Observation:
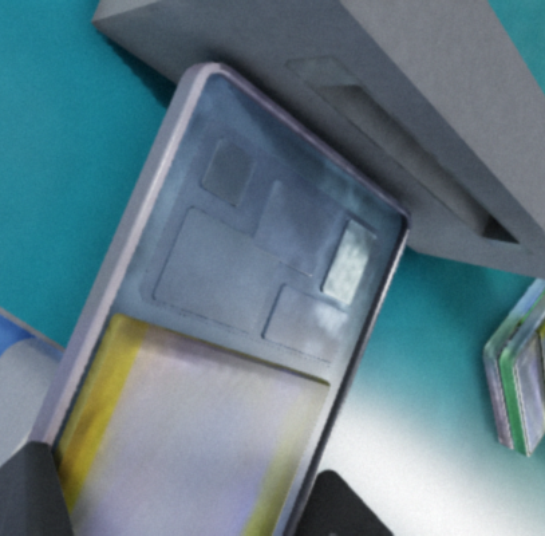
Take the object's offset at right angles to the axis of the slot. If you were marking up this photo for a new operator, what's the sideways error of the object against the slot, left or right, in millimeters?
Left, 27.1 mm
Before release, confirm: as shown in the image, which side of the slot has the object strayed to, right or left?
Left
